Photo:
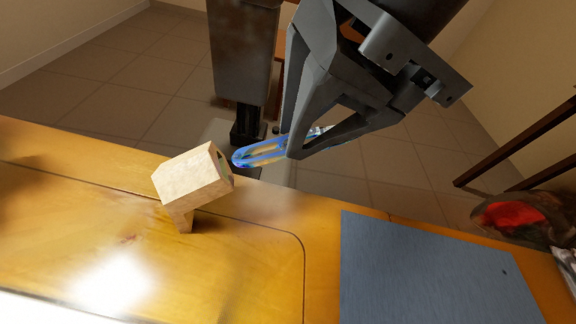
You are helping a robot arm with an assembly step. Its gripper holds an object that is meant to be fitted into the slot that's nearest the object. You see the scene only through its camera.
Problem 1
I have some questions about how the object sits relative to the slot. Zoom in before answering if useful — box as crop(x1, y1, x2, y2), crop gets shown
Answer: crop(200, 100, 330, 230)
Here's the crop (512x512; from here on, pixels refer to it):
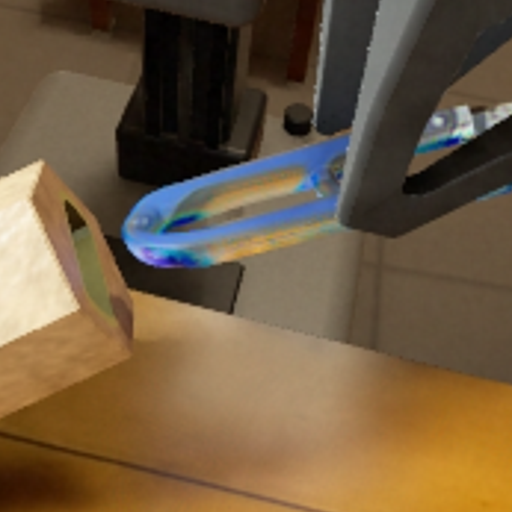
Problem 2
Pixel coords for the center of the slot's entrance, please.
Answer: (88, 257)
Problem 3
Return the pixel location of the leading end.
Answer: (125, 240)
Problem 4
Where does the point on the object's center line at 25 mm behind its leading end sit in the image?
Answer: (240, 209)
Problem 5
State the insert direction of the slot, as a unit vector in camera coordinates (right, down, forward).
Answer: [-0.91, 0.42, -0.02]
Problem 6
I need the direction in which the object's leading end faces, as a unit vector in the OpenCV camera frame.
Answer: [-0.97, 0.26, -0.01]
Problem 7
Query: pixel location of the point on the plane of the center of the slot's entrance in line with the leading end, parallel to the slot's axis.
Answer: (88, 257)
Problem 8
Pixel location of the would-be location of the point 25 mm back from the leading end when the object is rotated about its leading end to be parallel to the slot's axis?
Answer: (233, 190)
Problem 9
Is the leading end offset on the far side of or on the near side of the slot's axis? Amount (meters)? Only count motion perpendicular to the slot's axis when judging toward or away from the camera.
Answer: Hard to tell from this view: somewhere between 0.006 m to the near side and 0.004 m to the far side. A closer look or another angle would help.
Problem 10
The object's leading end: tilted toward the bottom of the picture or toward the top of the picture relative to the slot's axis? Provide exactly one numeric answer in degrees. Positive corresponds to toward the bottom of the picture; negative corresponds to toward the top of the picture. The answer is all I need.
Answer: -10.0
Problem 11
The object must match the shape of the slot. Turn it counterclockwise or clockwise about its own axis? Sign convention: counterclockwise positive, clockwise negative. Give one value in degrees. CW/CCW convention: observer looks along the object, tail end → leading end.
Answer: 7.5
